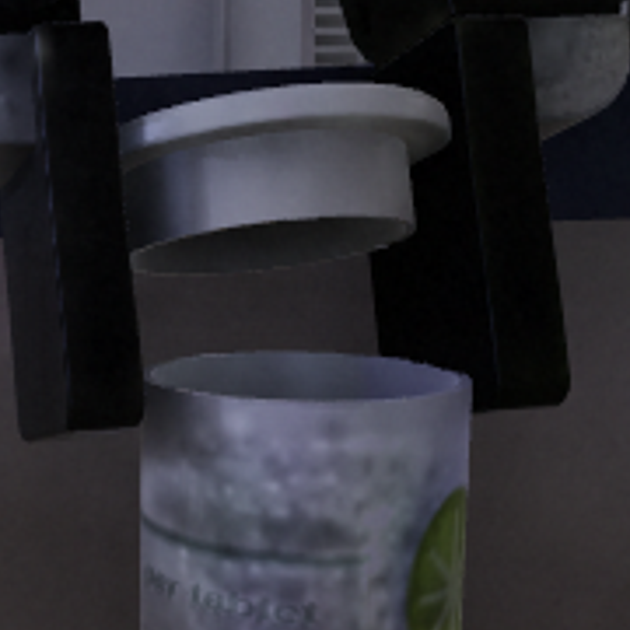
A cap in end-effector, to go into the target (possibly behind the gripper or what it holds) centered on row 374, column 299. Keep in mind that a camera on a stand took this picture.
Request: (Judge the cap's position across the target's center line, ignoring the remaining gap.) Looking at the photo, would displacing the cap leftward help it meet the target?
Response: No
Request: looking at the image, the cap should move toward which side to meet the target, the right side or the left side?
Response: the right side
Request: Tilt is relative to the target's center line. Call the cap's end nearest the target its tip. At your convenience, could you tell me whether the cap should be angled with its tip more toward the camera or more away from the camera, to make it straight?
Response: Away
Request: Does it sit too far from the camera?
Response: Yes.
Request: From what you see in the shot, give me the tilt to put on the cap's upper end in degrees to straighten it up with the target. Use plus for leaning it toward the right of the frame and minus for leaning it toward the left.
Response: 6.7°
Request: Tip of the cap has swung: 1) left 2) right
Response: 2
